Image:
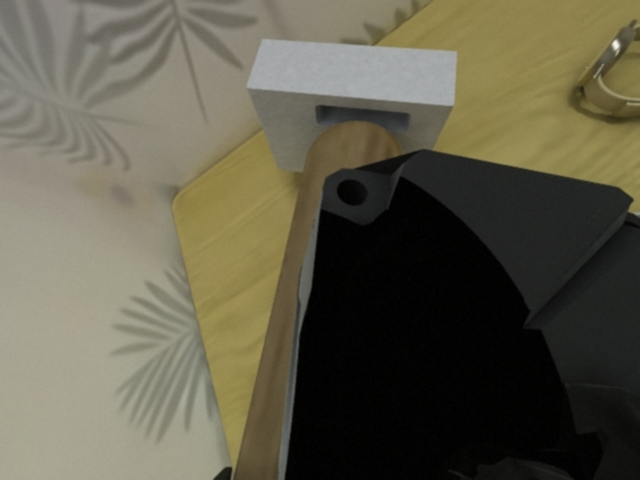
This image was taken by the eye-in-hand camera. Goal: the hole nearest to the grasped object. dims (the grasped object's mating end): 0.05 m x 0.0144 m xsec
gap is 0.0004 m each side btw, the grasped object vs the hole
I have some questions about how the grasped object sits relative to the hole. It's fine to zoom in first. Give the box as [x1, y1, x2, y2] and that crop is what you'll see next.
[290, 20, 480, 210]
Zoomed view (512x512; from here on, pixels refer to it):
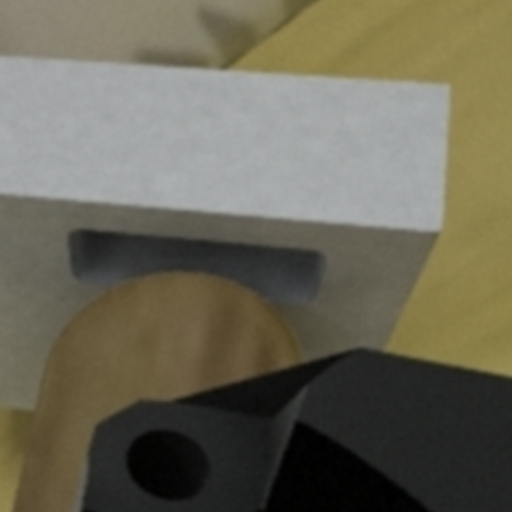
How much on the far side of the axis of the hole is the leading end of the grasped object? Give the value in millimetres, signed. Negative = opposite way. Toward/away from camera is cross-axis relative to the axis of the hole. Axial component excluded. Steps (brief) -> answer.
Leading end at (189, 290), hole at (193, 267)
Gap along the axis ≈ 2.3 mm
Pushed straight in, it lands at (190, 281)
Its miss has a component of 13.6 px away from the camera
Scale that way ≈ 3.49 px/mm
Offset = 13.6 / 3.49 = 3.9 mm
Final answer: 3.9
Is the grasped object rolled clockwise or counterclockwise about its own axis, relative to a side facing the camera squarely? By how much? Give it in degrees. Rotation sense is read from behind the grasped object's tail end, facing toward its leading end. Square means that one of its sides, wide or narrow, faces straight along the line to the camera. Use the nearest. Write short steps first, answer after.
Across its leading end, its midline runs from (147, 287) to (232, 293)
Square to the camera, that would run from (147, 284) to (231, 296)
So it's rolled about 6° counterclockwise
Final answer: counterclockwise, 6°
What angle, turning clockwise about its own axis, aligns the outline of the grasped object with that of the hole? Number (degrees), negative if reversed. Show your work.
Across its leading end, its midline runs from (147, 287) to (232, 293)
Matched to the hole, that would run from (147, 286) to (231, 294)
So it's rolled about 2° counterclockwise
Final answer: 2
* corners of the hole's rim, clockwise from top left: (66, 227), (330, 251), (313, 305), (72, 281)
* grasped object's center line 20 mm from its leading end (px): (175, 373)
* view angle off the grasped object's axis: 50°
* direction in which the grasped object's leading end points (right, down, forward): [0.18, -0.94, 0.30]
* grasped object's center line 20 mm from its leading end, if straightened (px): (174, 373)
